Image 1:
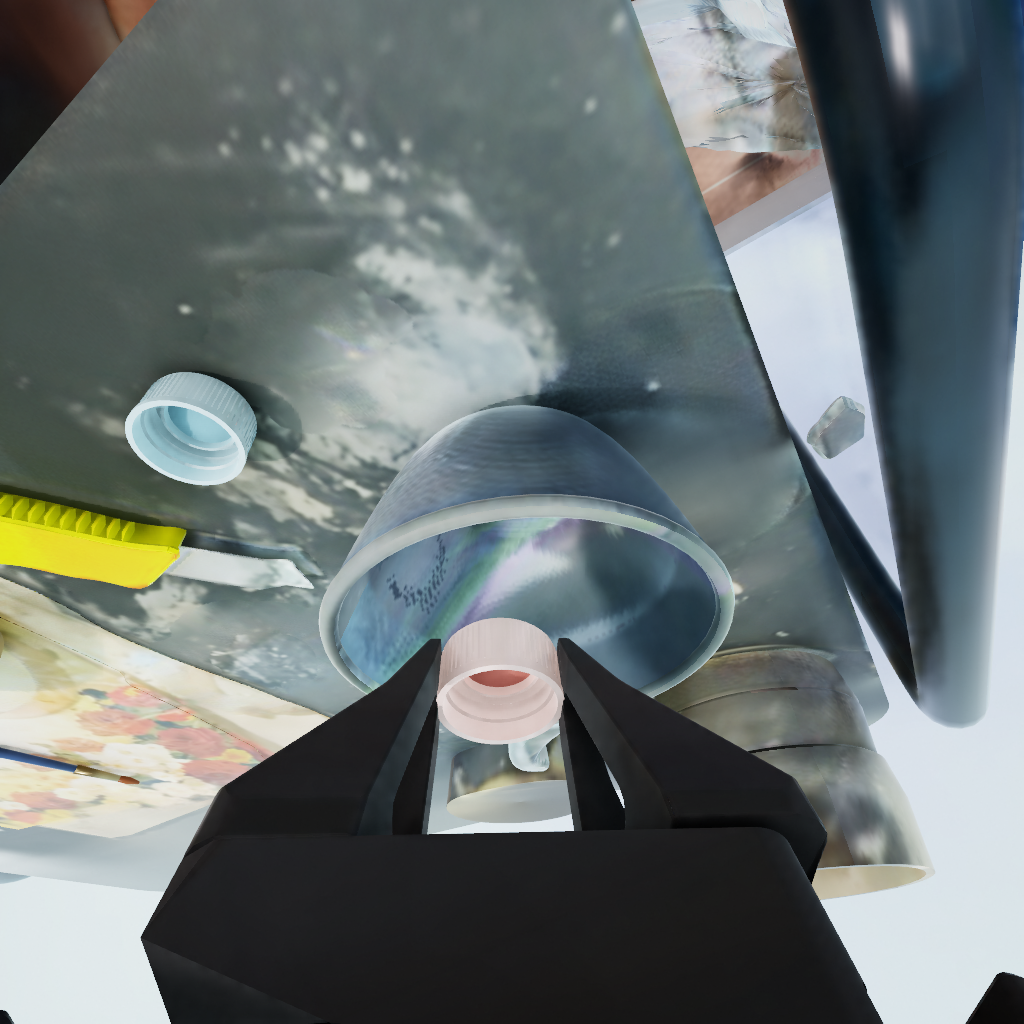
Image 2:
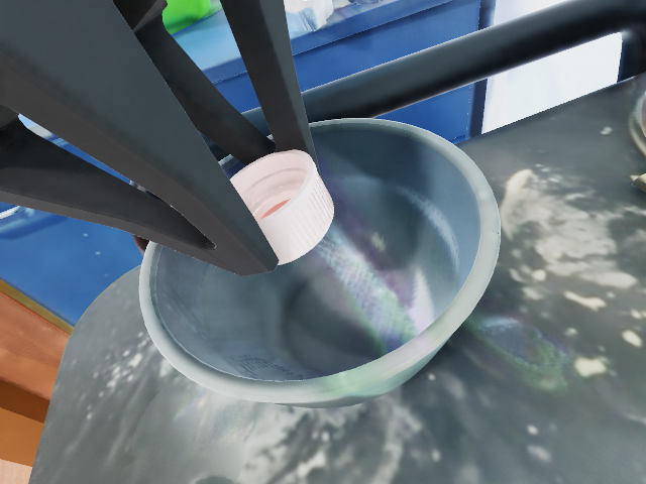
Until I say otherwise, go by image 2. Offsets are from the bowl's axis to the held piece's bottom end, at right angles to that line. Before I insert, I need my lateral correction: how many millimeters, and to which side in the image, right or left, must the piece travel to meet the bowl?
6.1 mm, right

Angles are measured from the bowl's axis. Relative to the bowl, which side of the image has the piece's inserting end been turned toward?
Right

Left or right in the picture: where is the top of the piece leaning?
Left

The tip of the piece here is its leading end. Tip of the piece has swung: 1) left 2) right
2

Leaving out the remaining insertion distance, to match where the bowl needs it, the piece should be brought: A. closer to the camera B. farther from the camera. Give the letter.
B

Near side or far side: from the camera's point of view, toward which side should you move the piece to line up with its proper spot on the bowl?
Far side

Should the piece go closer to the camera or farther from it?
Farther

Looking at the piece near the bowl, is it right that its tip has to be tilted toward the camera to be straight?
No

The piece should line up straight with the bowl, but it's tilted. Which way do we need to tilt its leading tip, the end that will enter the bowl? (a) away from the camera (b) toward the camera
a

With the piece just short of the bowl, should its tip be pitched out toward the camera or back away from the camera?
Back away from the camera
